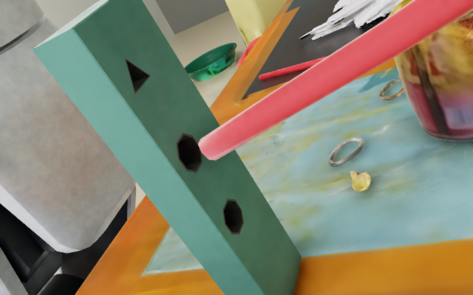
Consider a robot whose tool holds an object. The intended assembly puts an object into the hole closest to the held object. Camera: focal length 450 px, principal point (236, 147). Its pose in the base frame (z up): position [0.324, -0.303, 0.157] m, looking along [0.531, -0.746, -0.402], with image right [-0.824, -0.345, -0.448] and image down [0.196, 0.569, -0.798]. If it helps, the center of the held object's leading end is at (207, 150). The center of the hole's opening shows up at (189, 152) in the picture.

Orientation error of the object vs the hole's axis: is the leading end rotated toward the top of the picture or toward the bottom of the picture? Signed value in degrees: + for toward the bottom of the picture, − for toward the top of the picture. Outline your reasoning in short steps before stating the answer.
Leading end at (207, 150)
50 mm back along its center line: (314, 79)
If it were straight, that would be at (336, 115)
The difference has a component of 40.1 px toward the top of the picture
At about 3.26 px/mm, that's 40.1 / 3.26 = 12.3 mm
Its tail end leans asin(12.3 / 50) = 14° that way, so its leading end points toward the bottom of the picture
Answer: +14
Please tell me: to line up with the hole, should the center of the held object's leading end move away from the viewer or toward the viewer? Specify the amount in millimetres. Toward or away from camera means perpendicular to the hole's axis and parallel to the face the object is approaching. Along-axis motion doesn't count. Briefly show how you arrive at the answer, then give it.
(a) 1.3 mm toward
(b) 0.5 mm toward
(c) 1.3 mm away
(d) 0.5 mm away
Leading end at (207, 150), hole at (189, 152)
Gap along the axis ≈ 8.9 mm
Pushed straight in, it lands at (188, 155)
Its miss has a component of 2.1 px toward the viewer
Scale that way ≈ 1.56 px/mm
Offset = 2.1 / 1.56 = 1.3 mm
Answer: c
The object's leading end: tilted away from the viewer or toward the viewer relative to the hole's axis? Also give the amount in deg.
away, 7°
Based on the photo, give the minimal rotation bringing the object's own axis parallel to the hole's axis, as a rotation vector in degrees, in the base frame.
[1, -16, 0]
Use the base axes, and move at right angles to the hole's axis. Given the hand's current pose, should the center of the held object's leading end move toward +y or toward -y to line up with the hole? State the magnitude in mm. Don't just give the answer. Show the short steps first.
Move toward the bottom of the picture ≈ -0.7 mm, along [-0.02, 0.45, -0.89]
Move away from the viewer ≈ 1.4 mm, along [0.04, -0.89, -0.45]
y: -0.7 × 0.45 + 1.4 × -0.89 = -1.6 mm
Answer: -y, 1.6 mm
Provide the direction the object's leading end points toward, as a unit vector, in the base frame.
[0.96, 0.04, -0.28]
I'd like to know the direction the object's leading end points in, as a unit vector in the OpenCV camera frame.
[-0.68, 0.43, 0.59]
